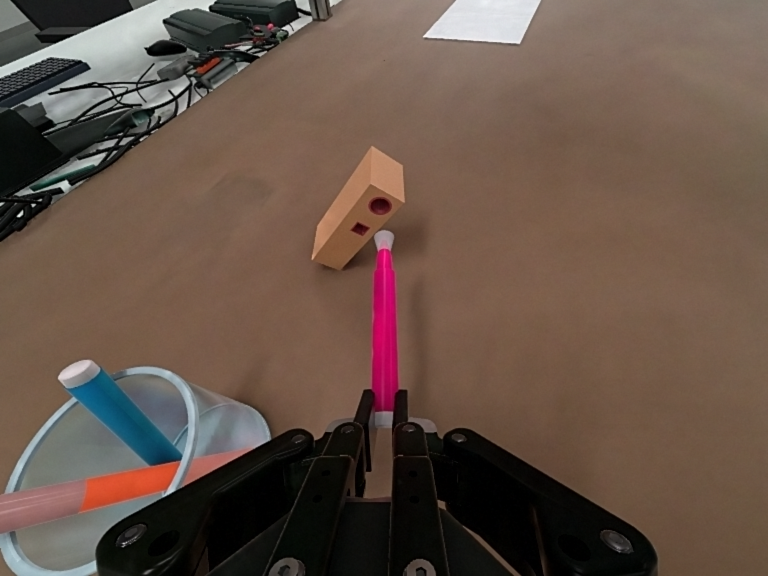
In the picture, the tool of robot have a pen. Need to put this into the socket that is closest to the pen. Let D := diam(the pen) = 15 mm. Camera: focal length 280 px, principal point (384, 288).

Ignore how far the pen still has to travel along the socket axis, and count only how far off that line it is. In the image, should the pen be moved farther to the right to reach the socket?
No
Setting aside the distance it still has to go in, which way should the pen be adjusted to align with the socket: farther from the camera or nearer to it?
Farther
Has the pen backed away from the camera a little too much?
No
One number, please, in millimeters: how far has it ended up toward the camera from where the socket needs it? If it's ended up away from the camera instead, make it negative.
+1.6 mm
